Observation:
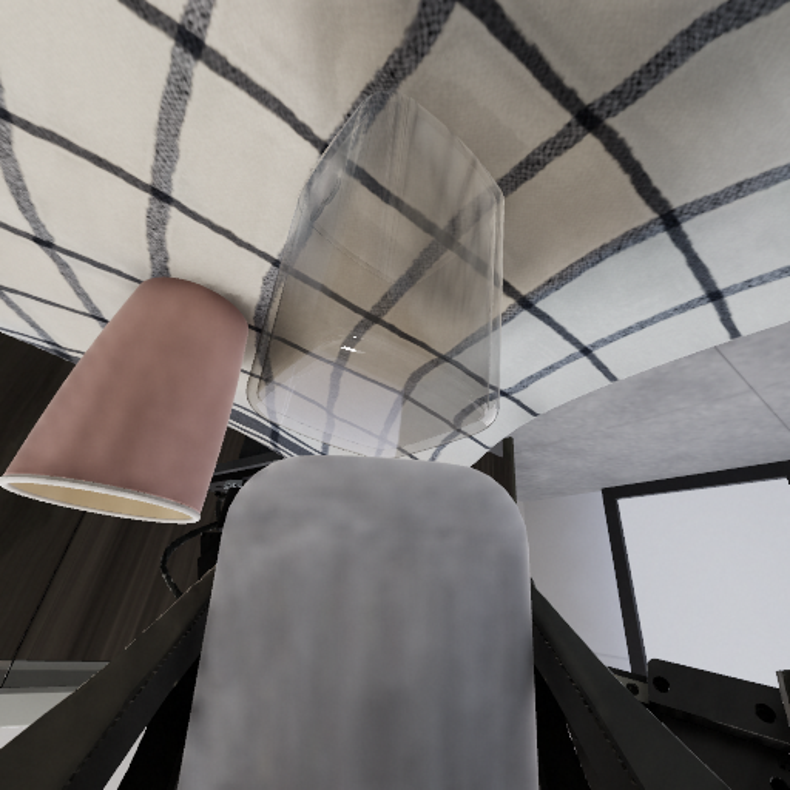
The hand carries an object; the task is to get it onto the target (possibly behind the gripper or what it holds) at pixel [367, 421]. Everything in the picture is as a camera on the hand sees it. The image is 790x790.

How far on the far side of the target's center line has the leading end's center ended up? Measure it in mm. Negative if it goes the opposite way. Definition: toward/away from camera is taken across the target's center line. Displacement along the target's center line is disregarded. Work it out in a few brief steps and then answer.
Leading end at (382, 460), target at (367, 421)
Gap along the axis ≈ 12.1 mm
Pushed straight on, it lands at (387, 415)
Its miss has a component of 8.6 px closer to the camera
Scale that way ≈ 1.6 px/mm
Offset = 8.6 / 1.6 = 5.4 mm
Answer: -5.4

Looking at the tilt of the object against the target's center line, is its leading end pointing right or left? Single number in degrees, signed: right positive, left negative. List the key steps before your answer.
Leading end at (382, 460)
50 mm back along its center line: (366, 698)
If it were straight, that would be at (349, 730)
The difference has a component of 16.4 px right
At about 5.12 px/mm, that's 16.4 / 5.12 = 3.2 mm
Its tail end leans asin(3.2 / 50) = 4° that way, so its leading end points left
Answer: -4

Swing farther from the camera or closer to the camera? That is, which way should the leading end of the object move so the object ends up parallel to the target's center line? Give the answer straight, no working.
Farther

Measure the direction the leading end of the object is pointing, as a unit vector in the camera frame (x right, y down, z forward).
[0.06, -0.97, 0.21]

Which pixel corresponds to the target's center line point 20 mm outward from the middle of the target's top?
(356, 496)
